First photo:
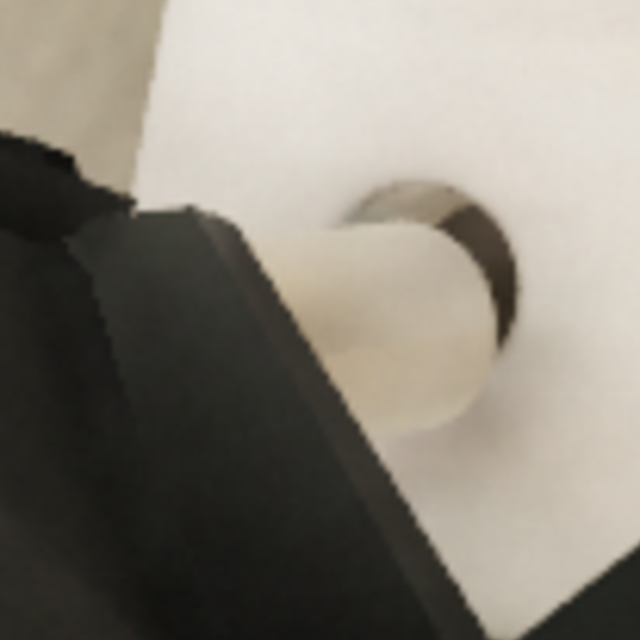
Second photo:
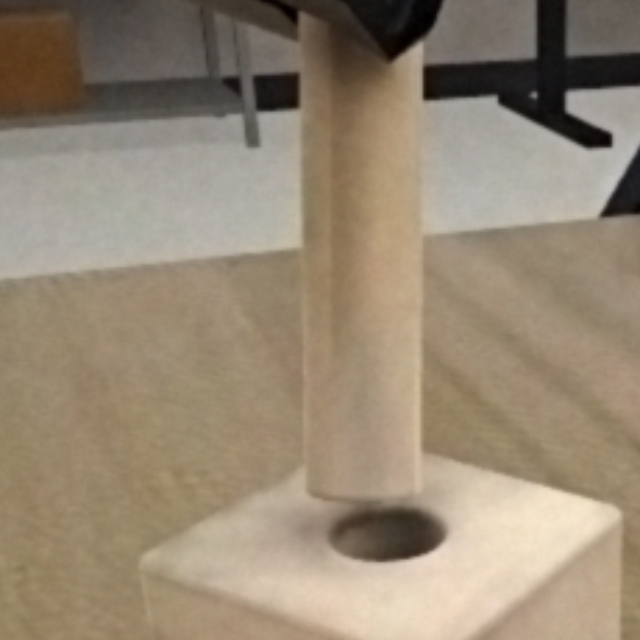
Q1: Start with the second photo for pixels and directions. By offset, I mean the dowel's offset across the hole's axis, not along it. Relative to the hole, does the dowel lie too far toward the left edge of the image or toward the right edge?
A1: It lies too far toward the left edge.
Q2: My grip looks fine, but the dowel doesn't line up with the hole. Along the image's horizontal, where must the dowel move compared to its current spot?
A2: To the right of it.
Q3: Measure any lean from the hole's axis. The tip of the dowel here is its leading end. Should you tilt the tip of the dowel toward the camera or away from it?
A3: away
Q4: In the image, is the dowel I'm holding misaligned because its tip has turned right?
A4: No
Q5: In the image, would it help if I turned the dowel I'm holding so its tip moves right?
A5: Yes
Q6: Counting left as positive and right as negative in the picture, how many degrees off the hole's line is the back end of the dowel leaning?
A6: -4.2°
